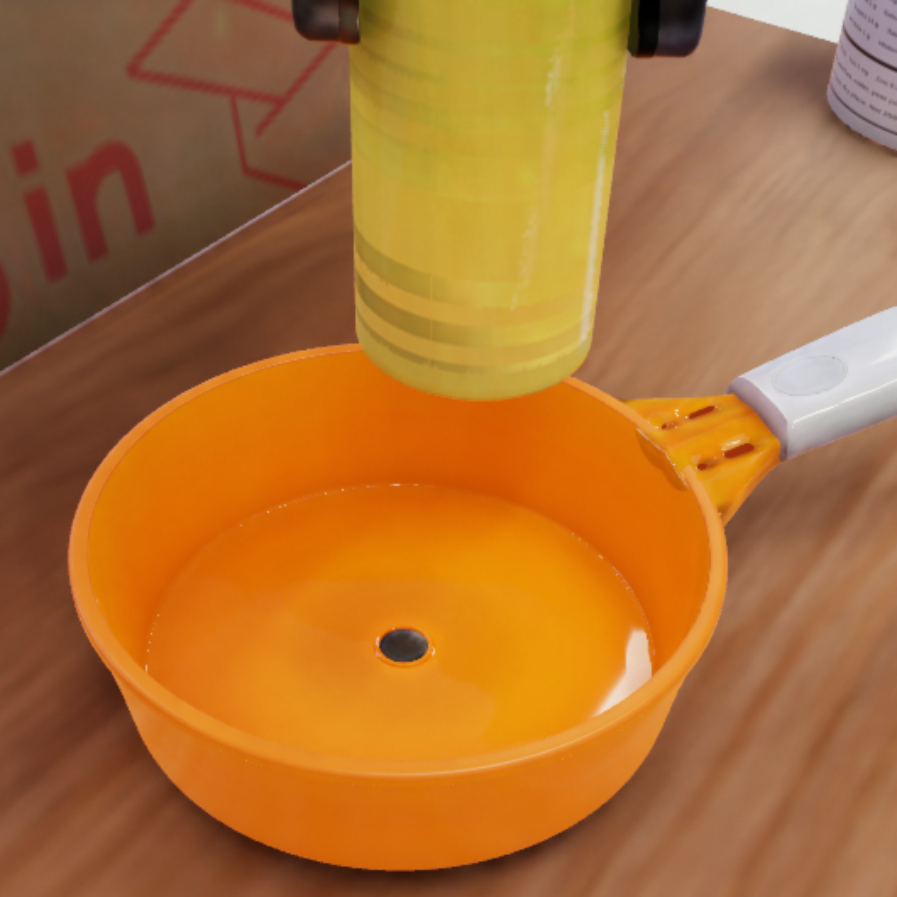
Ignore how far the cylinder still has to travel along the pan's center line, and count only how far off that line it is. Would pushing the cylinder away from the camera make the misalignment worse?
Yes
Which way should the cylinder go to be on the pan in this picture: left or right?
left
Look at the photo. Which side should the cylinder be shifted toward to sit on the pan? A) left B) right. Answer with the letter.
A
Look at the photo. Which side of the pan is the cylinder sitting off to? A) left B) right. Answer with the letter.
B
